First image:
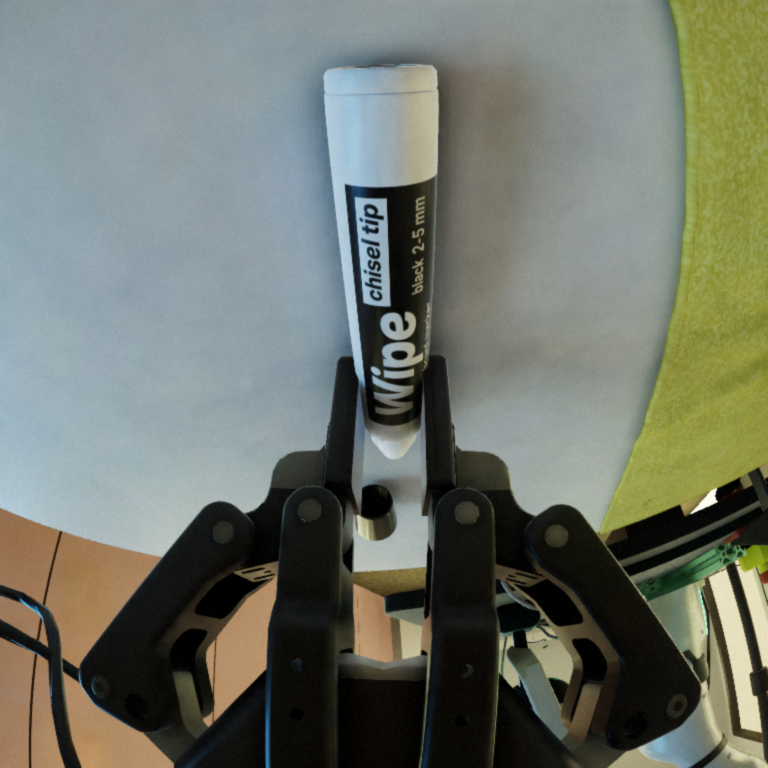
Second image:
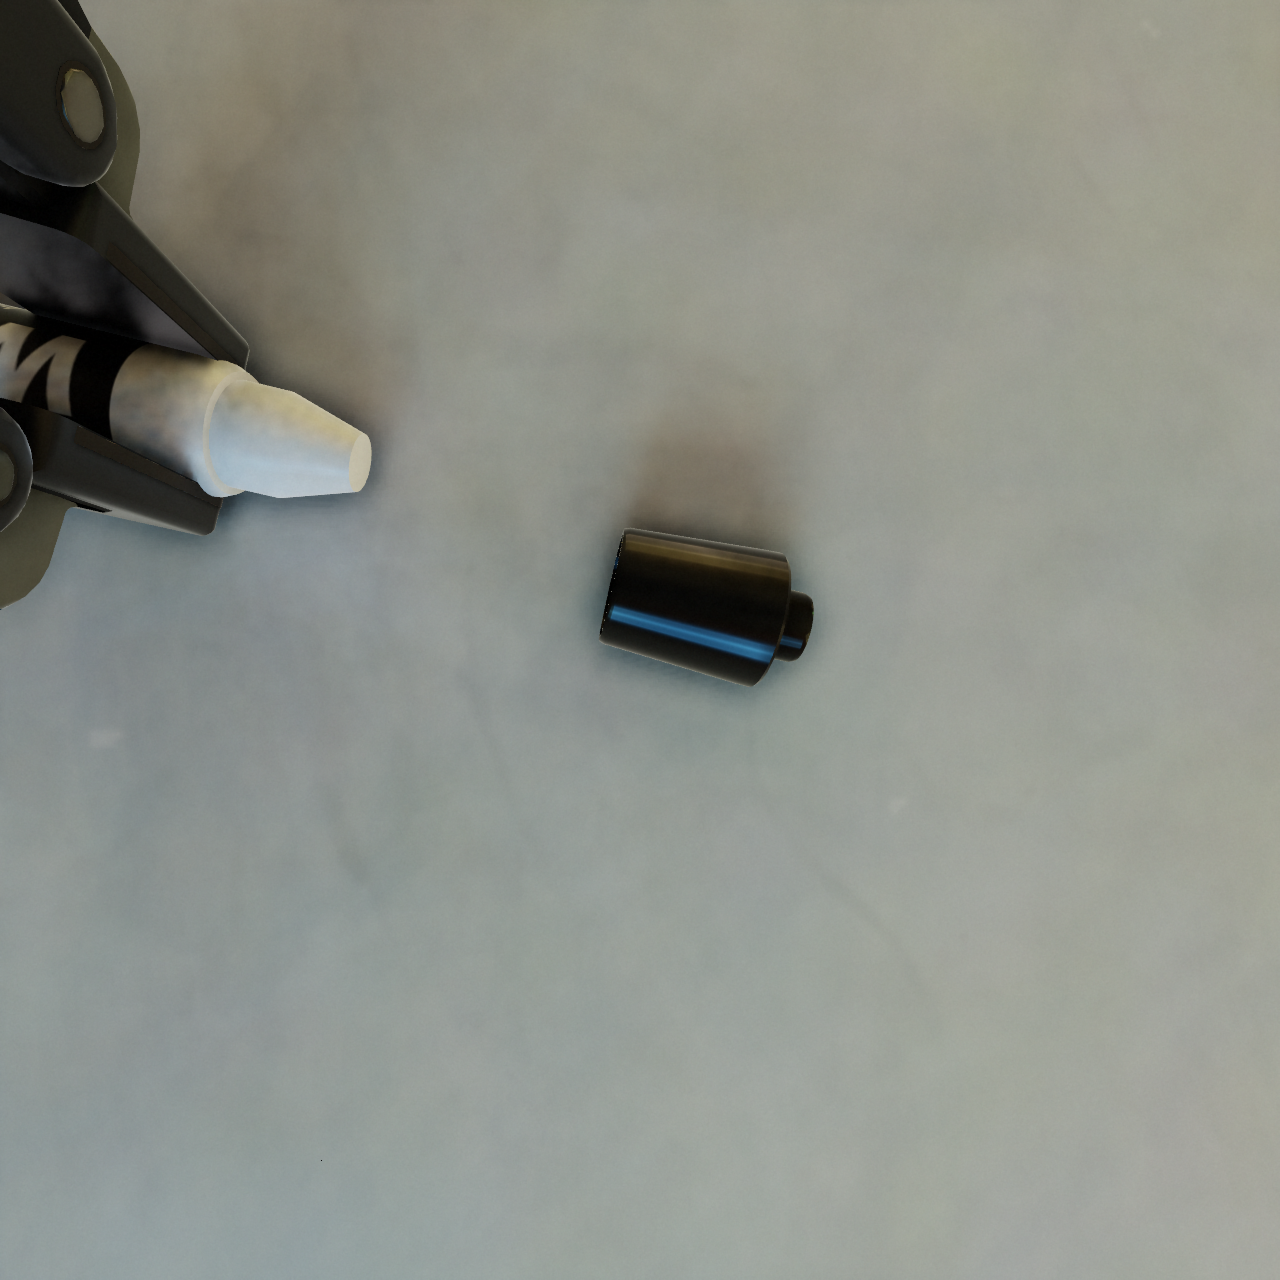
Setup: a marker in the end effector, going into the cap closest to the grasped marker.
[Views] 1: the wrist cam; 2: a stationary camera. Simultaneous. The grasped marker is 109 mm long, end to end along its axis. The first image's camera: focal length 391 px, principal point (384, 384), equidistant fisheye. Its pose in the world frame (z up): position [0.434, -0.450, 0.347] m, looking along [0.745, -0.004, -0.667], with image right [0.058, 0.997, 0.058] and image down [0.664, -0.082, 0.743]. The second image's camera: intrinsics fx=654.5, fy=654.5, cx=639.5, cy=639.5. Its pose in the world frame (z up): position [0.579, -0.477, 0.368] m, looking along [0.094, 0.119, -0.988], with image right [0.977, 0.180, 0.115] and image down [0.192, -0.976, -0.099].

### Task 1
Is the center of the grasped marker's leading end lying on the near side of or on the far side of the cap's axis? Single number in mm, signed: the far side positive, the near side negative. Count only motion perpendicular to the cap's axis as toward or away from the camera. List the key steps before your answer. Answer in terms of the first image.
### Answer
The first image: leading end at (394, 448), cap at (373, 501)
The second image: leading end at (360, 463), cap at (611, 584)
Let g be the gap along the axis, d the offset away from the first image's camera, and s the offset to the right in the first image
s ≈ 9.0 mm
In the first image it looks 16.4 mm out along the axis: 0.42 g + 0.9 d - 0.06 s = 16.4
In the second image it looks 37.6 mm out along the axis: 1.0 g + 0.03 d + 0.01 s = 37.6
Solving: g = 37.5 mm, d = 1.3 mm
=> 1.3

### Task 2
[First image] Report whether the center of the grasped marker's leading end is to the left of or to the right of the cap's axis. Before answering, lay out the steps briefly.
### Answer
Leading end at (394, 448), cap at (373, 501)
Gap along the axis ≈ 37.5 mm
Pushed straight in, it lands at (394, 497)
Its miss has a component of 21.9 px right
Scale that way ≈ 2.43 px/mm
Offset = 21.9 / 2.43 = 9.0 mm
=> right

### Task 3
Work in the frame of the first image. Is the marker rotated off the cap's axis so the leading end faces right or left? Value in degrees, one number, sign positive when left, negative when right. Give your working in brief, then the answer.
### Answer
Leading end at (394, 448)
50 mm back along its center line: (390, 335)
If it were straight, that would be at (391, 334)
The difference has a component of 1.4 px left
At about 4.24 px/mm, that's 1.4 / 4.24 = 0.3 mm
Its tail end leans asin(0.3 / 50) = 0° that way
=> 0
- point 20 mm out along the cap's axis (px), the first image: (370, 478)
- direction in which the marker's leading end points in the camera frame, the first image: [0.04, 0.66, 0.75]
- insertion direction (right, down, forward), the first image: [0.03, 0.67, 0.74]
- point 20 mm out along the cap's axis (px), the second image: (469, 552)
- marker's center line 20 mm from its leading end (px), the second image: (211, 427)
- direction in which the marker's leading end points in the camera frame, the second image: [0.97, 0.21, 0.10]
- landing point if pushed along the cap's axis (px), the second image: (624, 526)

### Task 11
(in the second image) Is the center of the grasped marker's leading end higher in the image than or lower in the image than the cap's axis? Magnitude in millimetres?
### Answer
higher, 8.4 mm
